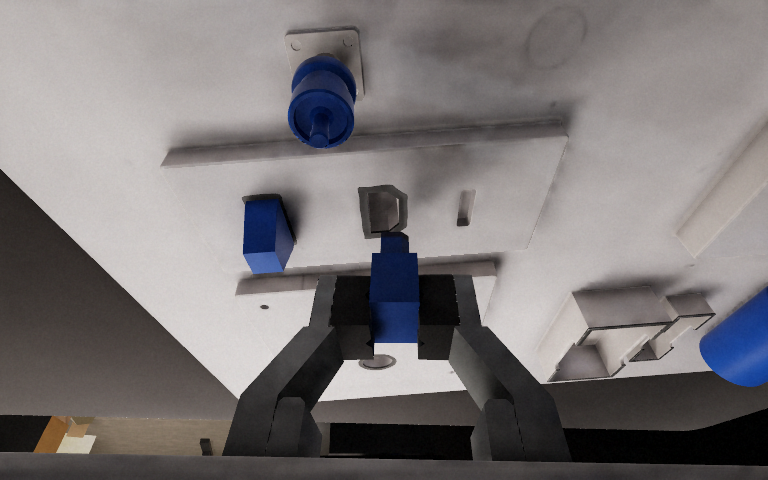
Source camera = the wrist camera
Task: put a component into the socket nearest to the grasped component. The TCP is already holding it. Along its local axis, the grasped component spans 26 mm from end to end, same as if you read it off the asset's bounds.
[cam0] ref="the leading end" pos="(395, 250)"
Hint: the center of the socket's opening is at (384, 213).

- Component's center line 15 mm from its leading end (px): (395, 289)
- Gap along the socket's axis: 13.5 mm
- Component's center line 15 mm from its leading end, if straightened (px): (399, 290)
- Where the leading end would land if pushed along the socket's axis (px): (392, 219)

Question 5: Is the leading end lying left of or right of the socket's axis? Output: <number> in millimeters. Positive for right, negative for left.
2.5

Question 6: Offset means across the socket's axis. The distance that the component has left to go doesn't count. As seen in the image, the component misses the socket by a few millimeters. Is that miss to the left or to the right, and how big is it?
To the right, 2.5 mm

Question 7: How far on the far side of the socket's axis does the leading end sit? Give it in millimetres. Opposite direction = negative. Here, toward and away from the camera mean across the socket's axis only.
3.1

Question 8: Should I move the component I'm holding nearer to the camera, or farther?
I should move it nearer.

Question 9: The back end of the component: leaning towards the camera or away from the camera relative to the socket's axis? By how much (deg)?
1.4° towards
